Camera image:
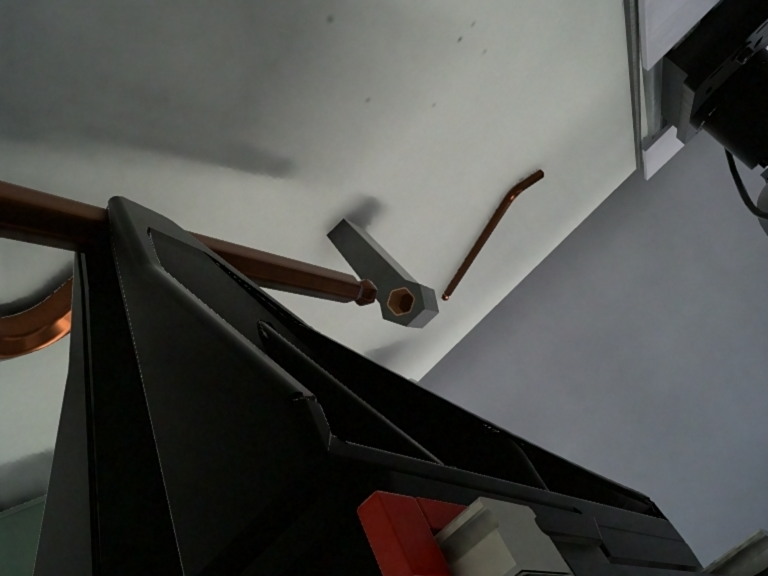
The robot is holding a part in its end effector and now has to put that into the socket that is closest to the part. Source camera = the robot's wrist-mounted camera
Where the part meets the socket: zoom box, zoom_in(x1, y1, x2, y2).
zoom_in(300, 250, 450, 400)
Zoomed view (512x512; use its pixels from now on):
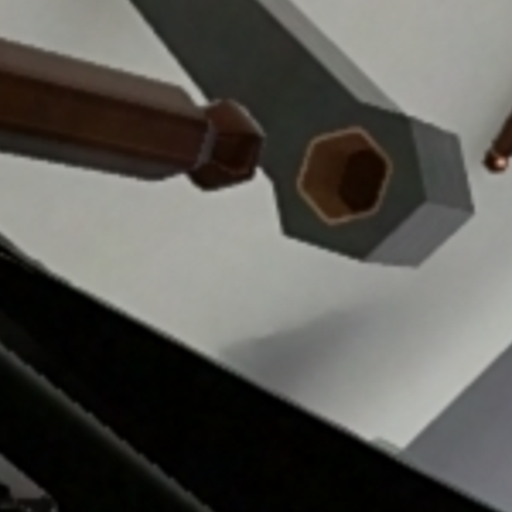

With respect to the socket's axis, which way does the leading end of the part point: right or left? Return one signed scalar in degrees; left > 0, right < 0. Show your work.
Leading end at (240, 151)
30 mm back along its center line: (52, 106)
If it were straight, that would be at (125, 122)
The difference has a component of 75.9 px left
At about 11.69 px/mm, that's 75.9 / 11.69 = 6.5 mm
Its tail end leans asin(6.5 / 30) = 13° that way, so its leading end points right
So: -13

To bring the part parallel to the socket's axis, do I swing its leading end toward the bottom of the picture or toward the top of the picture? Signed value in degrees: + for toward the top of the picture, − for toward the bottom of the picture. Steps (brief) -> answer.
Leading end at (240, 151)
30 mm back along its center line: (52, 106)
If it were straight, that would be at (125, 122)
The difference has a component of 19.2 px toward the top of the picture
At about 12.47 px/mm, that's 19.2 / 12.47 = 1.5 mm
Its tail end leans asin(1.5 / 30) = 3° that way, so its leading end points toward the bottom of the picture
So: 3

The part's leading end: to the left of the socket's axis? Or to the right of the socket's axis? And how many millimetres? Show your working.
Leading end at (240, 151), socket at (344, 175)
Gap along the axis ≈ 49.7 mm
Pushed straight in, it lands at (371, 184)
Its miss has a component of 27.1 px right
Scale that way ≈ 8.4 px/mm
Offset = 27.1 / 8.4 = 3.2 mm
So: right, 3.2 mm
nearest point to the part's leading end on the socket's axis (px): (207, 140)
